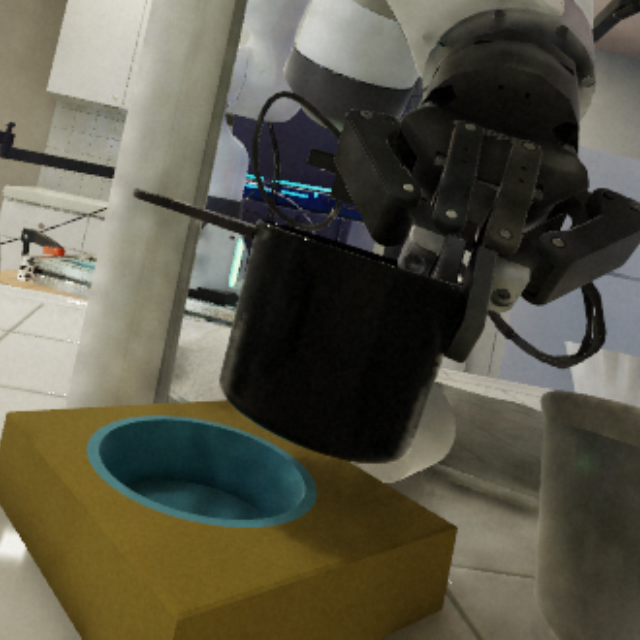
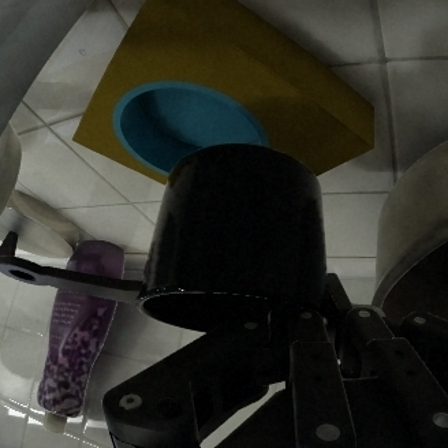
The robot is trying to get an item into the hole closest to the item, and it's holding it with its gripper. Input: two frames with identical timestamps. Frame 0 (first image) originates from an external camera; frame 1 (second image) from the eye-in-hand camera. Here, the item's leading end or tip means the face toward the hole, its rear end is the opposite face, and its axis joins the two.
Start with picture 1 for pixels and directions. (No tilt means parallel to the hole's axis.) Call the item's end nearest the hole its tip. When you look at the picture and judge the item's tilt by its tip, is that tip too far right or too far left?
The tip is too far left.
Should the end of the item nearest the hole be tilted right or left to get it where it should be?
right
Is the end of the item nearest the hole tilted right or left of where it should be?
left
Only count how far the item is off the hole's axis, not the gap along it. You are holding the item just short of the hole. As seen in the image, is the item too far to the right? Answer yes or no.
Yes
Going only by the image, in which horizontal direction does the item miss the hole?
Rightward
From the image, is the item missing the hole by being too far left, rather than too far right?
No
